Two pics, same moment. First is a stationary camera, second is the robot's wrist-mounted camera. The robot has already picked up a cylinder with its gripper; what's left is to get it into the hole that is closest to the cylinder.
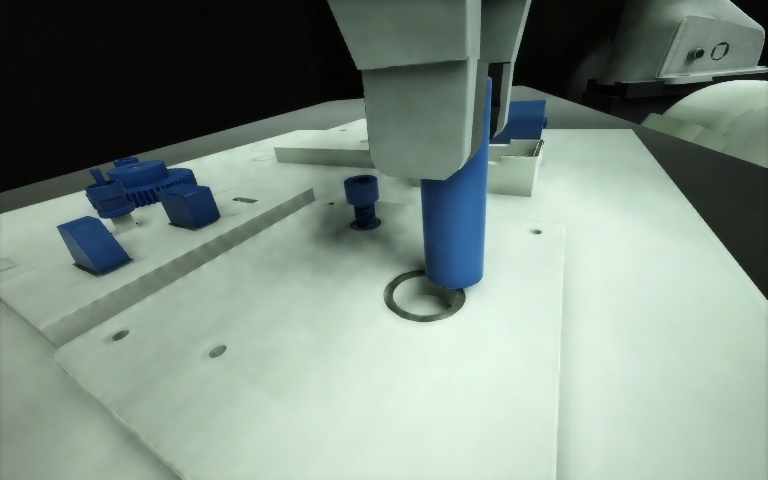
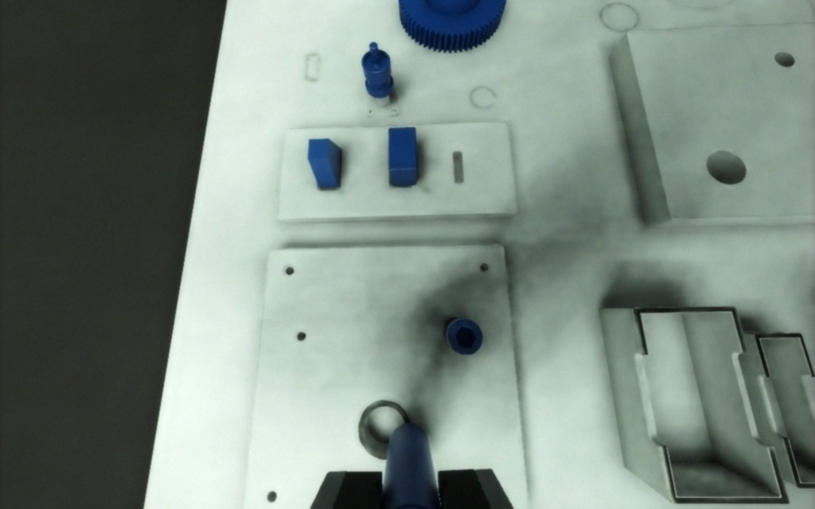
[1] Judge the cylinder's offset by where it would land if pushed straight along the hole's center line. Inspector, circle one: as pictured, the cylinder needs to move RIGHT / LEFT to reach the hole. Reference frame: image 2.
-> Left
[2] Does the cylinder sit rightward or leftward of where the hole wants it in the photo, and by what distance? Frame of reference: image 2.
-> Rightward, 11 mm
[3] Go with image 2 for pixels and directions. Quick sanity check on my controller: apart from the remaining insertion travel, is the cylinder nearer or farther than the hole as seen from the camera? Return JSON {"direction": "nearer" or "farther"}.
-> {"direction": "farther"}
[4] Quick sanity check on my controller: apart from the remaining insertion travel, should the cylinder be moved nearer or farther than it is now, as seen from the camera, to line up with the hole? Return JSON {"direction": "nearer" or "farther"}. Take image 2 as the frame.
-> {"direction": "nearer"}
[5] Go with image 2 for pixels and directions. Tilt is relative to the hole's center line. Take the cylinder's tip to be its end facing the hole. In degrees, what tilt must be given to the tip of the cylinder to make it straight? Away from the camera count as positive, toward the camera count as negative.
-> -2°
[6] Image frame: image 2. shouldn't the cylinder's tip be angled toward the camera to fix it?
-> yes
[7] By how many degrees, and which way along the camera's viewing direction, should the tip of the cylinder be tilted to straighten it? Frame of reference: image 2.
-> 2° toward the camera
